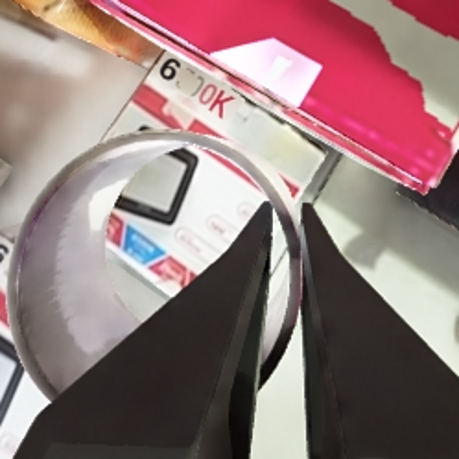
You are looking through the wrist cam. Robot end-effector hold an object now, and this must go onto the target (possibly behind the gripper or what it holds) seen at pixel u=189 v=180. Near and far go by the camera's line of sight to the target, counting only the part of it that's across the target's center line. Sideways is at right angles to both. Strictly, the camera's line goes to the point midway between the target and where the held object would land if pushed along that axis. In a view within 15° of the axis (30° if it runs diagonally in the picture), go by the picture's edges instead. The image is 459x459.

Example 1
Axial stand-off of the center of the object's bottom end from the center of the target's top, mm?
Can't tell exactly at this size: roughly 28 to 48 mm. A closer look would settle it.

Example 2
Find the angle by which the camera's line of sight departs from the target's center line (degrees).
19

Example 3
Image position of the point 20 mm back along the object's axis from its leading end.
(182, 252)

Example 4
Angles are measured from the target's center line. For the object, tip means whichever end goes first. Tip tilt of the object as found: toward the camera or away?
As found, the tip is tilted 2° away from the camera.

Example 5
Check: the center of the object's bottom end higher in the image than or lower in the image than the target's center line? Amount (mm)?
24.5 mm lower

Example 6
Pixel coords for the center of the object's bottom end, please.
(198, 238)

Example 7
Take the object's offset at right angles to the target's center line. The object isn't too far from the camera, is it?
No, it isn't.

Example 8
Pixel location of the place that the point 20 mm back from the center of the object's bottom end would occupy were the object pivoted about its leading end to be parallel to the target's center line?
(180, 254)

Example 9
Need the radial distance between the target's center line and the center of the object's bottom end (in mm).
25.8
